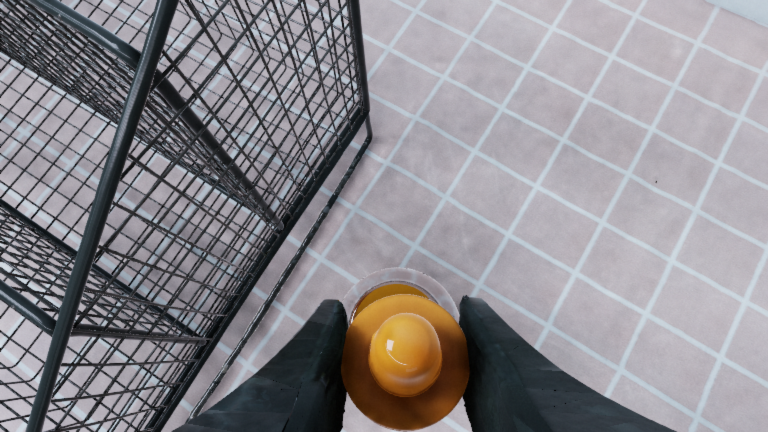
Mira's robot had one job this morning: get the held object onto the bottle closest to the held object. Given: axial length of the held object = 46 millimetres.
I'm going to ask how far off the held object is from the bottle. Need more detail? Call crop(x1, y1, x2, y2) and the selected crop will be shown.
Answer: crop(250, 182, 500, 432)
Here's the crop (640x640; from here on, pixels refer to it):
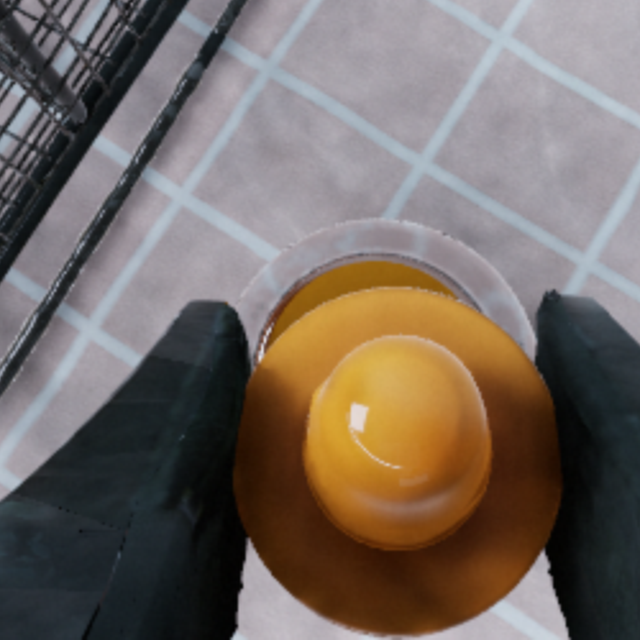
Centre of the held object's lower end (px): (394, 469)
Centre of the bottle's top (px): (375, 374)
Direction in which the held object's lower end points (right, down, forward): [0.03, 0.39, 0.92]

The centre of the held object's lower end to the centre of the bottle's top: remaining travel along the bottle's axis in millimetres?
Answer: Can't tell exactly from nearly end-on: about 4 to 19 mm. A look from the side would settle it.
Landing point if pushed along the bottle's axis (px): (393, 465)

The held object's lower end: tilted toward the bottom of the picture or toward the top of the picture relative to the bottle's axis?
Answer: Down

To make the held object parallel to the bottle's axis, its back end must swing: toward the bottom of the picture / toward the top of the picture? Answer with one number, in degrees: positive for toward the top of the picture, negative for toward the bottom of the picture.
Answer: -8

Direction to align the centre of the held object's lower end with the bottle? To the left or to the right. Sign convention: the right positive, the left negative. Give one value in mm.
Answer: -2.0

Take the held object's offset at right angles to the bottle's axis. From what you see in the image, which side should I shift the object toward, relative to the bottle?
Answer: The left

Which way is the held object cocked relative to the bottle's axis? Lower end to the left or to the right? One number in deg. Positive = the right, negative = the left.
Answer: 0

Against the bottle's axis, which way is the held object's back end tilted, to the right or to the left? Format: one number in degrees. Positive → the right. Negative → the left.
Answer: 0

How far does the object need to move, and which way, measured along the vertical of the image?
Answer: 9.9 mm toward the top

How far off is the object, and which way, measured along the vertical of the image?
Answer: 9.9 mm toward the bottom
